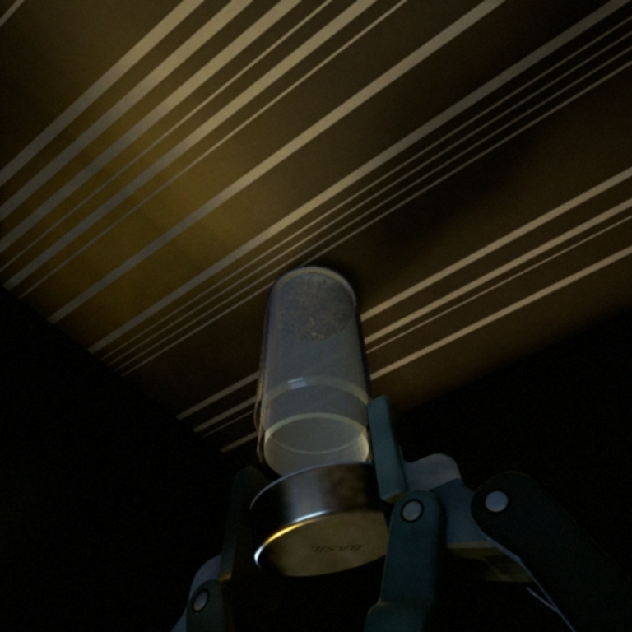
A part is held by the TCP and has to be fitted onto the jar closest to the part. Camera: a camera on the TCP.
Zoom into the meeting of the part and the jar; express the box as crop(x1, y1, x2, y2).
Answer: crop(110, 280, 450, 620)
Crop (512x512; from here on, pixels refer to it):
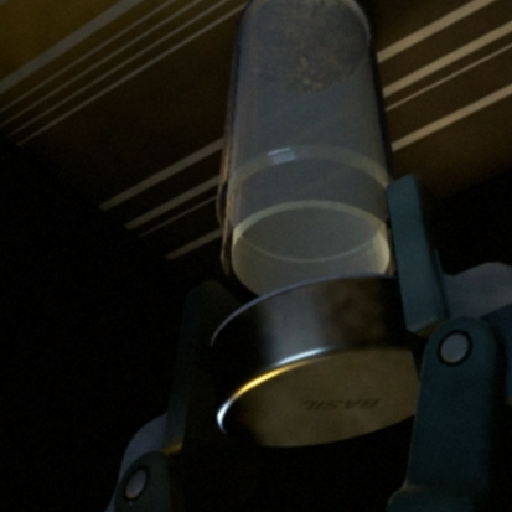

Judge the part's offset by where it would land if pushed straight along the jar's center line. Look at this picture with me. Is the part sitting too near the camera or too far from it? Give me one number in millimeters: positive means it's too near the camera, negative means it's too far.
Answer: +4.9 mm

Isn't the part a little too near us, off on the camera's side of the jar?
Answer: Yes

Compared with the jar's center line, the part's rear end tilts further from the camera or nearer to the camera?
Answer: Further

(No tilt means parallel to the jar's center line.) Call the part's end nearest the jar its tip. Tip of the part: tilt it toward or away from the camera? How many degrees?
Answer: Away, 8°

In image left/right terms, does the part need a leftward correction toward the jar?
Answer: Yes

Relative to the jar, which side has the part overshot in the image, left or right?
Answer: Right

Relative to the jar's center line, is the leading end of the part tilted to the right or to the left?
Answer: Left

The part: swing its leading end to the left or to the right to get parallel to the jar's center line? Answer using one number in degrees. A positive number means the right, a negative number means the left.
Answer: 9

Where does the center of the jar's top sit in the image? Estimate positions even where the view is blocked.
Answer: (309, 217)

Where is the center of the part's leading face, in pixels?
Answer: (324, 330)

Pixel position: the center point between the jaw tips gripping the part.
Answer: (322, 253)

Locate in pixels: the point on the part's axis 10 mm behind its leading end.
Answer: (334, 382)

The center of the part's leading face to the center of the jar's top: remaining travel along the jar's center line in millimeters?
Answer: 32.7 mm

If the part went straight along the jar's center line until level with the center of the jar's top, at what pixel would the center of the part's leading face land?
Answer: (319, 203)

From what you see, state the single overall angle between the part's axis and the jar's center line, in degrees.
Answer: 12°
